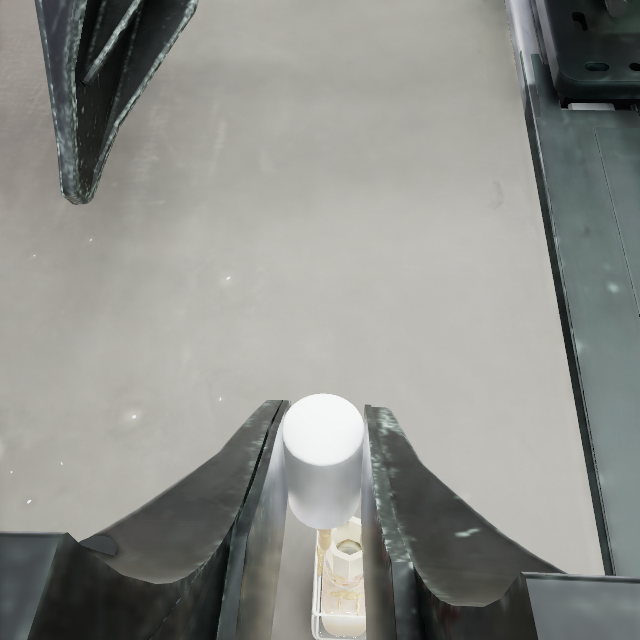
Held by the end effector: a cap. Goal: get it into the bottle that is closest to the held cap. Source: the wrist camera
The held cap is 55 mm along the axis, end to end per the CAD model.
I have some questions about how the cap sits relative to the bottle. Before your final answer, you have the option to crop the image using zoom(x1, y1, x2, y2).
zoom(260, 470, 400, 610)
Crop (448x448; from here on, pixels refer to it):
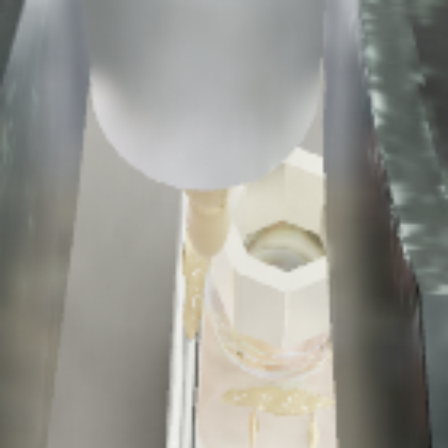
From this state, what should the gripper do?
Swing the cap's upper end 6 deg toward the camera, pivoting on its bottom. Shift the cap 5.8 mm right and 2.4 mm away from the camera. Then slide it straight in.
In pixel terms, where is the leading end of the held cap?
[208, 241]
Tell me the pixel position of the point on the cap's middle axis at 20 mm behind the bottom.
[206, 127]
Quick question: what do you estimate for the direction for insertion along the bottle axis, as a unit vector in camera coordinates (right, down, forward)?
[0.01, 0.55, 0.84]
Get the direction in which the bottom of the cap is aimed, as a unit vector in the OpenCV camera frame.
[0.01, 0.63, 0.78]
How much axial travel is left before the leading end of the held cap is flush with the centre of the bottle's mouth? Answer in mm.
1.3 mm
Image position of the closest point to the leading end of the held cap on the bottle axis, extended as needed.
[286, 211]
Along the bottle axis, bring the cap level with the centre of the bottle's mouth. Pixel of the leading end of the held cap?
[209, 246]
